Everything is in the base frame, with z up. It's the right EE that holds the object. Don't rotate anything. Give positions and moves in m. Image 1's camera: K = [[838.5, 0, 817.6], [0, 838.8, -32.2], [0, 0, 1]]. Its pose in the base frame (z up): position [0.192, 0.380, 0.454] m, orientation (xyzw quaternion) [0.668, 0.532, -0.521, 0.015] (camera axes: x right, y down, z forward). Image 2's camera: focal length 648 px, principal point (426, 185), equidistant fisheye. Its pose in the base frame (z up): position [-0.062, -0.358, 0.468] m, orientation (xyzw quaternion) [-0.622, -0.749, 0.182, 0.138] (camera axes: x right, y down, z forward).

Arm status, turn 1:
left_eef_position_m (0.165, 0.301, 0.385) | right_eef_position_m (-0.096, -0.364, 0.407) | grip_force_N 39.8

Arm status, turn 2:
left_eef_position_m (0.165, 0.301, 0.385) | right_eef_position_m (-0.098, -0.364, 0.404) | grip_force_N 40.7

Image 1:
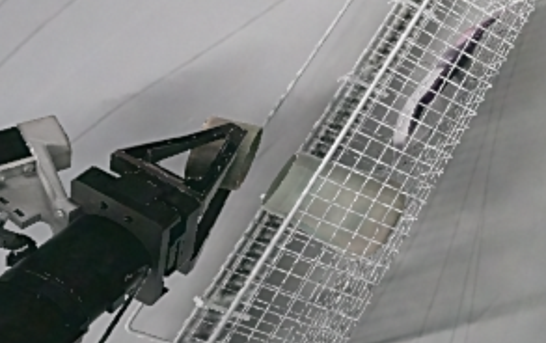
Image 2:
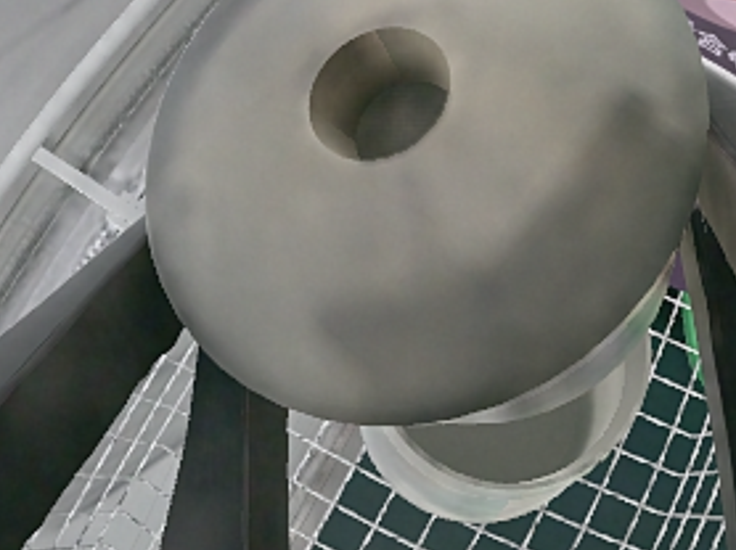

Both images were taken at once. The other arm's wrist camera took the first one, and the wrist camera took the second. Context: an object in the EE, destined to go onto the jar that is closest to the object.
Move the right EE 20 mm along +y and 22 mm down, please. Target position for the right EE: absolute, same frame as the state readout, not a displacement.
(-0.098, -0.344, 0.382)
